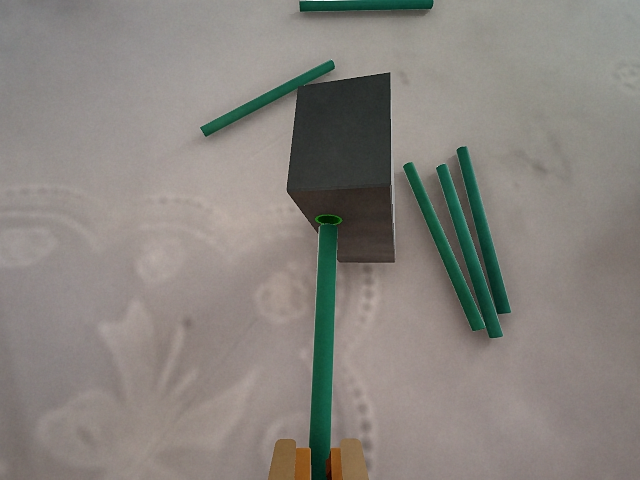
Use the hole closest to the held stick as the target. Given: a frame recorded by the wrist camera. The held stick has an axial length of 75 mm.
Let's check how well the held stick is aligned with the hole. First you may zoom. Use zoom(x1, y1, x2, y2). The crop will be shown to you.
zoom(230, 180, 400, 350)
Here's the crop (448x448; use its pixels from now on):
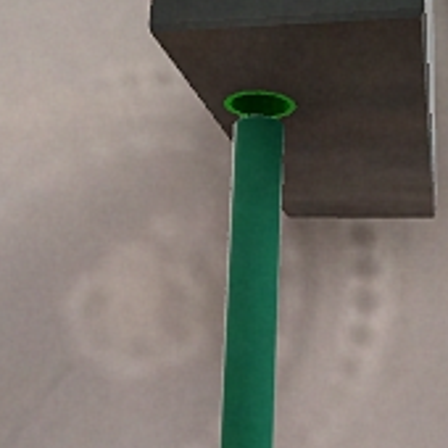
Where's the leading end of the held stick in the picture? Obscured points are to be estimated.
(259, 121)
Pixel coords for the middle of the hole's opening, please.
(259, 105)
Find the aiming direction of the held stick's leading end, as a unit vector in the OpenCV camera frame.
[0.04, -0.97, 0.23]
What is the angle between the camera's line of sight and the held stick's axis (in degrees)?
74
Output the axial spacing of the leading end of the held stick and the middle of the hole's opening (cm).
0.2
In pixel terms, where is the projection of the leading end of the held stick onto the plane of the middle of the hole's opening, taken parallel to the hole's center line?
(260, 104)
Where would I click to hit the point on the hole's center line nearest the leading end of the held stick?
(258, 122)
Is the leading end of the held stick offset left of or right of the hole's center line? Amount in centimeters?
0.0 cm
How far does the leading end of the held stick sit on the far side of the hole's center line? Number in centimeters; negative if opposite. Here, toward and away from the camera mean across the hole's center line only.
0.0
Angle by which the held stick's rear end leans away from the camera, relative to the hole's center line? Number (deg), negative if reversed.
5
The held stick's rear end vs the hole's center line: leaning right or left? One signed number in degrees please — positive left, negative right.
-1
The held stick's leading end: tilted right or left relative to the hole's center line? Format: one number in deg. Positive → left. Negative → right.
1
